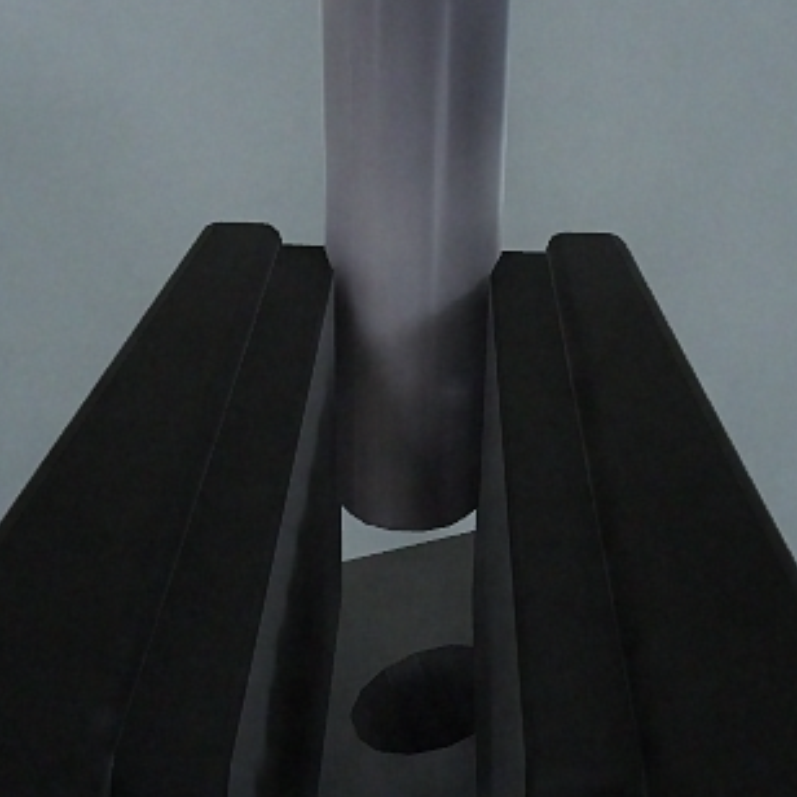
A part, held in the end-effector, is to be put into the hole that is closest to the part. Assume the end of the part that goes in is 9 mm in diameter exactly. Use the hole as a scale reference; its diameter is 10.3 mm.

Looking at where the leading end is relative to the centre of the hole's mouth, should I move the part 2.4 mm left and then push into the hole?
No. Swing the part's rear end 17 degrees left, pivoting on its leading end. Then make that move, and guide it straight in.
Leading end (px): [409, 501]
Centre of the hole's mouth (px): [431, 696]
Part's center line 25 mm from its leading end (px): [415, 34]
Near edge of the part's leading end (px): [422, 539]
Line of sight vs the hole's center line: 55 degrees
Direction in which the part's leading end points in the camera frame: [-0.02, 0.91, 0.42]
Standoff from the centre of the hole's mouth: 13.2 mm
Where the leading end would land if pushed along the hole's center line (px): [470, 688]
